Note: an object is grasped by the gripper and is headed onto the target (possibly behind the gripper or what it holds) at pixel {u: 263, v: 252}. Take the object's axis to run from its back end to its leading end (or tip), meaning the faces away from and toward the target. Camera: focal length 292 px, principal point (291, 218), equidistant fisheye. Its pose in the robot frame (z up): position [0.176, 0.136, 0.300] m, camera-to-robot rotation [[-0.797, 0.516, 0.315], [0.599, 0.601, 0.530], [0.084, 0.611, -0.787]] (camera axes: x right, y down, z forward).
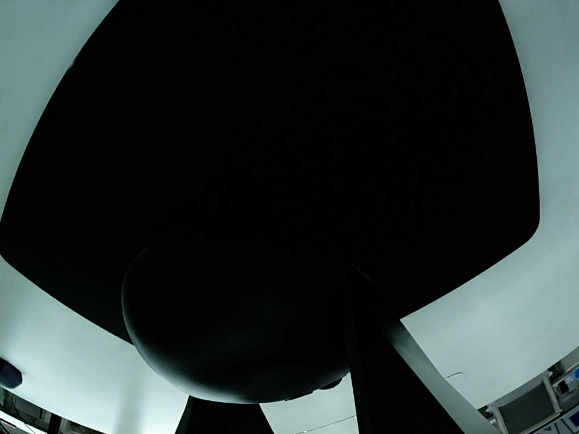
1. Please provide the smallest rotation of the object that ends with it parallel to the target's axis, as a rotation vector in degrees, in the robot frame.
[10, -1, 0]
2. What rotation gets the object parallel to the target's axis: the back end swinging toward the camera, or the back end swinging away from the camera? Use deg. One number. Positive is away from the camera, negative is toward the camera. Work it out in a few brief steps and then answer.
If it were straight, the object would be seen about 54° from end-on
It's seen about 62° from end-on
Its back end leans 62 - 54 = 8° away from the camera, so its leading end points toward the camera
Answer: -8
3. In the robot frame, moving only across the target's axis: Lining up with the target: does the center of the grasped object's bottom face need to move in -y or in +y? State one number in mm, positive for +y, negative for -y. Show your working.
Move right ≈ -0.9 mm, along [-0.77, 0.64, 0.00]
Move away from the camera ≈ 0.5 mm, along [0.64, 0.77, 0.00]
y: -0.9 × 0.64 + 0.5 × 0.77 = -0.2 mm
Answer: -0.2
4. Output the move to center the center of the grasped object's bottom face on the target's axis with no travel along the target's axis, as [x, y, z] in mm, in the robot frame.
[1.0, -0.2, 0.0]
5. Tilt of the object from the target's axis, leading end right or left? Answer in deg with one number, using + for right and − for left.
-6
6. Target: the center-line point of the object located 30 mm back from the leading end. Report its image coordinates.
(280, 382)
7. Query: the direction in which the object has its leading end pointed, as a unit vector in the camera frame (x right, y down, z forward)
[-0.18, -0.71, 0.68]
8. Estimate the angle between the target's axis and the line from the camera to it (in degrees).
44°
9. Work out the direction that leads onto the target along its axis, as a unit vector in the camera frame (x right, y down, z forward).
[-0.08, -0.61, 0.79]
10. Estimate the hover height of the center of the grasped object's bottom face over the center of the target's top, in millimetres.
25.3 mm
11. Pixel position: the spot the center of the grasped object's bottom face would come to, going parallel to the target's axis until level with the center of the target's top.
(265, 251)
